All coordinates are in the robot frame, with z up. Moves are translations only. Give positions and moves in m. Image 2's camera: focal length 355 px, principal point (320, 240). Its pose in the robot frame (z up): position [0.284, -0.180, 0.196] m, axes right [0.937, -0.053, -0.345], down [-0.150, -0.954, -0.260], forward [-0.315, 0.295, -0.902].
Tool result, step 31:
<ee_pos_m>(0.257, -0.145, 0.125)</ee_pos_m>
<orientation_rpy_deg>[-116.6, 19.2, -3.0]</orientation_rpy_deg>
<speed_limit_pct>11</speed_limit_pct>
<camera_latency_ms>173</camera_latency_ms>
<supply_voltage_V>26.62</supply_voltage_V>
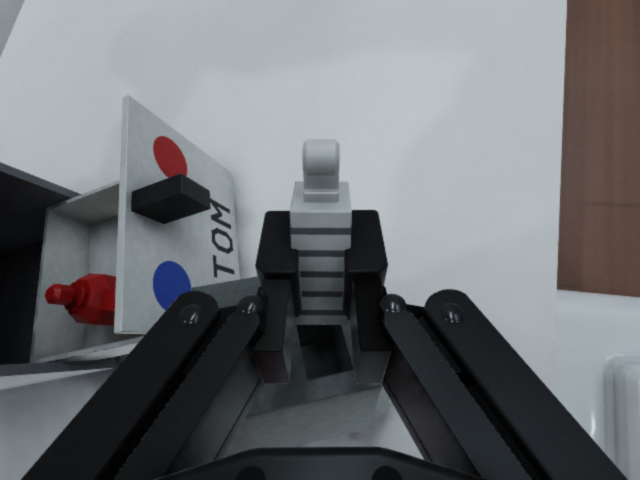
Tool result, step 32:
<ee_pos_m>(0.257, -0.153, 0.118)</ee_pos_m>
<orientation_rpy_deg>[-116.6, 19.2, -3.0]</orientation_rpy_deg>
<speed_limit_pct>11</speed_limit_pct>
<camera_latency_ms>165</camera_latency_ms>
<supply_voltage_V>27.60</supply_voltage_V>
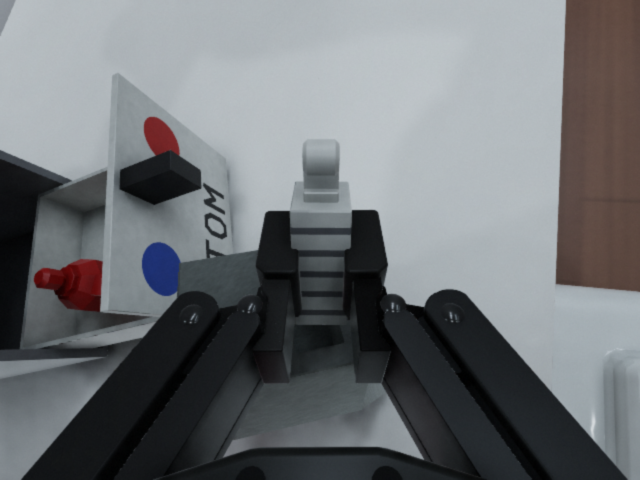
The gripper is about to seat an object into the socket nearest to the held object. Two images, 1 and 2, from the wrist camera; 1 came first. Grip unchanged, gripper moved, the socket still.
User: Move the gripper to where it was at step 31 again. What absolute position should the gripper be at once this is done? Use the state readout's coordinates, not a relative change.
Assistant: (0.257, -0.145, 0.125)
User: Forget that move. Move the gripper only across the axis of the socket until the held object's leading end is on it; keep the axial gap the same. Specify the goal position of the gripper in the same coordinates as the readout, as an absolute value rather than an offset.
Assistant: (0.254, -0.147, 0.116)
